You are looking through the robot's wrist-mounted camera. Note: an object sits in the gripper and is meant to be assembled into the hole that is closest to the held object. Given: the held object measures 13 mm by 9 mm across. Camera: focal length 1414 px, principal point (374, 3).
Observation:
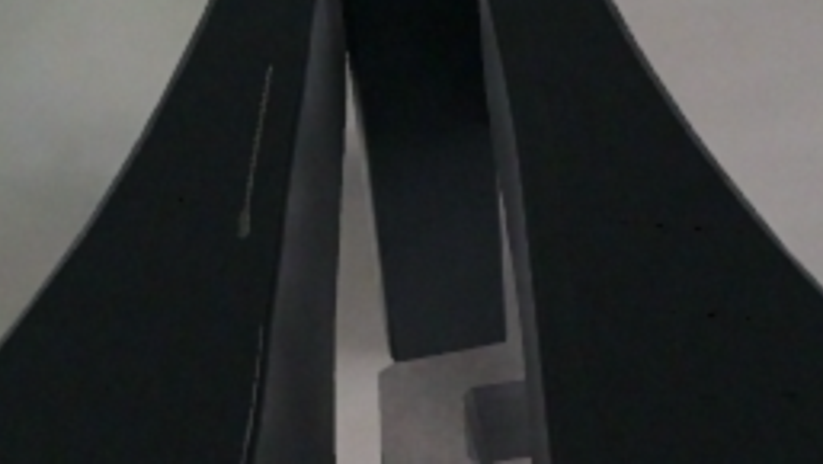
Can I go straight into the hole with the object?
No. Swing the object's back end 6 degrees to the left, pivoting on its leading end. Roll it 8 degrees clockwise, as seen from its back end. Shift the object 6.9 mm to the right and 4.6 mm nearer to the camera. Then push it straight in.

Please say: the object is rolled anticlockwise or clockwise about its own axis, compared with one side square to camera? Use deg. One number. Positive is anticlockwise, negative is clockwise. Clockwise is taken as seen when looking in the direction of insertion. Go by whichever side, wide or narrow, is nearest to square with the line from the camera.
8
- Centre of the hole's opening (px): (528, 417)
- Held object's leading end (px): (443, 327)
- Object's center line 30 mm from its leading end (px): (425, 120)
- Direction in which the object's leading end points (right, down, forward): [0.09, 0.81, 0.58]
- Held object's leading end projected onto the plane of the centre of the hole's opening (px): (462, 399)
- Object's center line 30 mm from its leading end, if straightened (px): (390, 122)
